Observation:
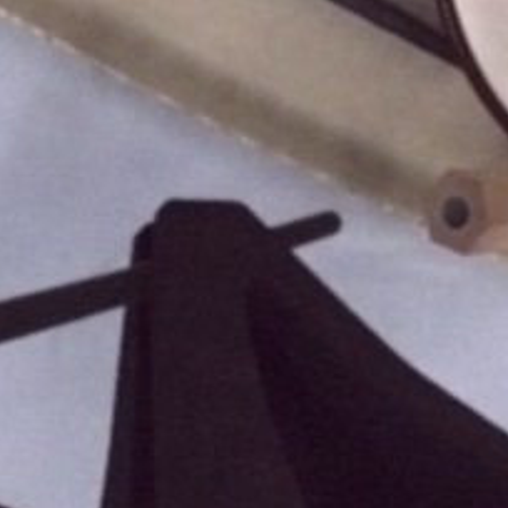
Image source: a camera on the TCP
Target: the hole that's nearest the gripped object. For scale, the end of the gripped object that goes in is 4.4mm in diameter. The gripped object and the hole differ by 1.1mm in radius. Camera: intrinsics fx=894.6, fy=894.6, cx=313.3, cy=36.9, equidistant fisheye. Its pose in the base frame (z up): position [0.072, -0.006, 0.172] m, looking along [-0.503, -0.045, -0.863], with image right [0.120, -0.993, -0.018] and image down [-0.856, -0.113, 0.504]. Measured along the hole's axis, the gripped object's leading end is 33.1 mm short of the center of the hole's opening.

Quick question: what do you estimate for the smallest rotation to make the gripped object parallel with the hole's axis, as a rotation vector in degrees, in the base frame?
[-10, 5, 0]
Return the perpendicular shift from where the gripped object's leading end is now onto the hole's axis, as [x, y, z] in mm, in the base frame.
[-0.1, 0.0, 0.1]
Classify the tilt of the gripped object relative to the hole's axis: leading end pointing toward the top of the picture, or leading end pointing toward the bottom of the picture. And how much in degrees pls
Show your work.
Leading end at x=334, y=221
50 mm back along its center line: x=93, y=295
If it were straight, that would be at x=59, y=233
The difference has a component of 61.9 px toward the bottom of the picture
At about 7.96 px/mm, that's 61.9 / 7.96 = 7.8 mm
Its tail end leans asin(7.8 / 50) = 9° that way, so its leading end points toward the top of the picture
=> 9° up
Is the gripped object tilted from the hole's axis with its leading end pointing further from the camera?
yes
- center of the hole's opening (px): x=455, y=212
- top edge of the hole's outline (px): x=454, y=195
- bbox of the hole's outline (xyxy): [441, 195, 469, 230]
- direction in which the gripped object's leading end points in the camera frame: [0.60, -0.03, 0.80]
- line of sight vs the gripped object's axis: 38°
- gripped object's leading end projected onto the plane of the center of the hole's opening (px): x=455, y=212
